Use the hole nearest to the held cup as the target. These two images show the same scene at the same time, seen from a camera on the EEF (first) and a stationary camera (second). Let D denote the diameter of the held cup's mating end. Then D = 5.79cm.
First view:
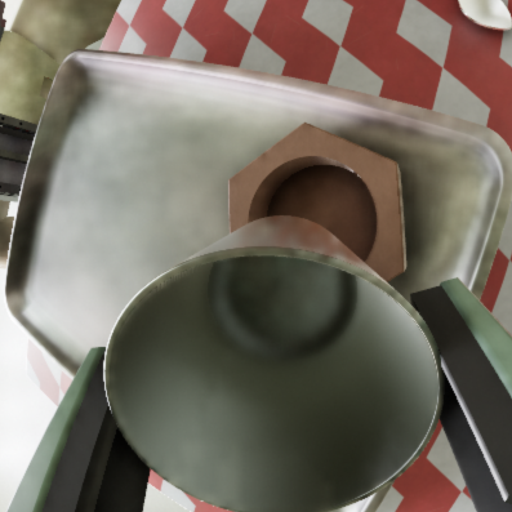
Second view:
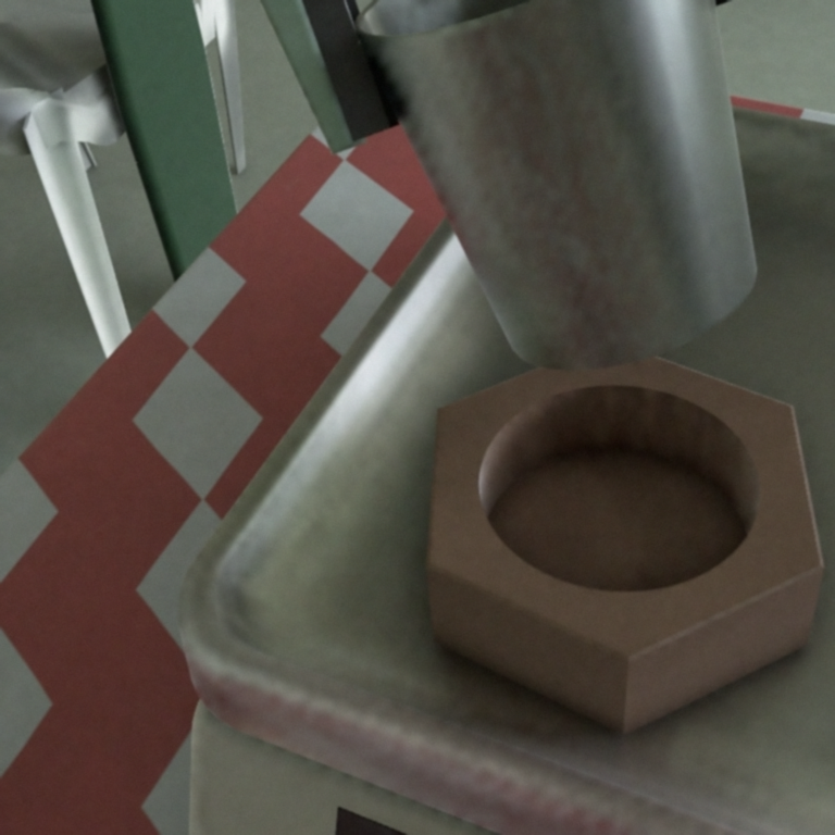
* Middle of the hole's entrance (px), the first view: (309, 222)
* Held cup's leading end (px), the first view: (283, 287)
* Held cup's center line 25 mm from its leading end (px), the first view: (280, 314)
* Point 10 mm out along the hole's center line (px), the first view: (302, 221)
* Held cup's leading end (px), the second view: (630, 301)
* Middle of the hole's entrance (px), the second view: (617, 481)
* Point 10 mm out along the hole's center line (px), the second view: (619, 449)
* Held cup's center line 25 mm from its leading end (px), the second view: (596, 197)
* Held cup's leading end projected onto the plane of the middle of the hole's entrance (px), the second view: (624, 400)
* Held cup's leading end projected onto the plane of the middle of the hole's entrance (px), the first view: (306, 279)
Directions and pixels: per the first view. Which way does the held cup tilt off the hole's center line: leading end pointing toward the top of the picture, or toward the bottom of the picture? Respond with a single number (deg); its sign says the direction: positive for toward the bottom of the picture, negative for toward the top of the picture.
-15
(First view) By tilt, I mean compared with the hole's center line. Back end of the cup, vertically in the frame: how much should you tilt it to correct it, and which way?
15°, up
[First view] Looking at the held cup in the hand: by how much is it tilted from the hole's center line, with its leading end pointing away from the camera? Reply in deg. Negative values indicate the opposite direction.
17
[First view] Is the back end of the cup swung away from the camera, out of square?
No
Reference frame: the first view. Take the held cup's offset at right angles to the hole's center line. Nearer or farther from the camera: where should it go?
nearer
